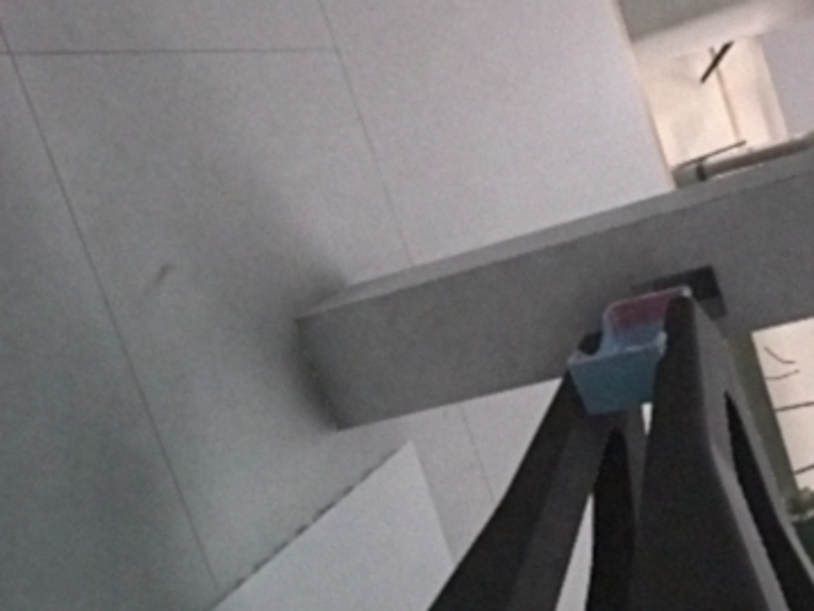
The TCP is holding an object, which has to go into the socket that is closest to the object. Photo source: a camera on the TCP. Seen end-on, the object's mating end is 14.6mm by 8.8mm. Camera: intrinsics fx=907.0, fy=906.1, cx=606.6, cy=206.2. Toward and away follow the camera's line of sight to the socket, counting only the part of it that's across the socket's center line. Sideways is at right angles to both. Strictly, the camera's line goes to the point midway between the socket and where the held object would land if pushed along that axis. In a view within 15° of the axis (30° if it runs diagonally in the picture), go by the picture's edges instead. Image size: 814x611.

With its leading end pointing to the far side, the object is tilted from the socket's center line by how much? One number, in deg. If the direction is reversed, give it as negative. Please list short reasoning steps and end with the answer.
If it were straight, the object would be seen about 22° from end-on
It's seen about 28° from end-on
Its rear end leans 28 - 22 = 6° to the far side, so its leading end points to the near side
Answer: -6

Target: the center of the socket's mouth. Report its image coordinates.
(678, 300)

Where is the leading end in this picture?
(657, 317)

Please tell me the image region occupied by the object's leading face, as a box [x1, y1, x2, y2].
[609, 283, 707, 349]

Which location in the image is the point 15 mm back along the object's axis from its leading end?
(635, 358)

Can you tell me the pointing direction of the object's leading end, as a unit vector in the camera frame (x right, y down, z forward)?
[0.28, -0.30, 0.91]

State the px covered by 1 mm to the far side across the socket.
5.3

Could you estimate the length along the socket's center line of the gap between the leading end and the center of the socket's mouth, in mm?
11.4

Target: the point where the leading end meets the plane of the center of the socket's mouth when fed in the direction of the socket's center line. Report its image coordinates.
(670, 296)
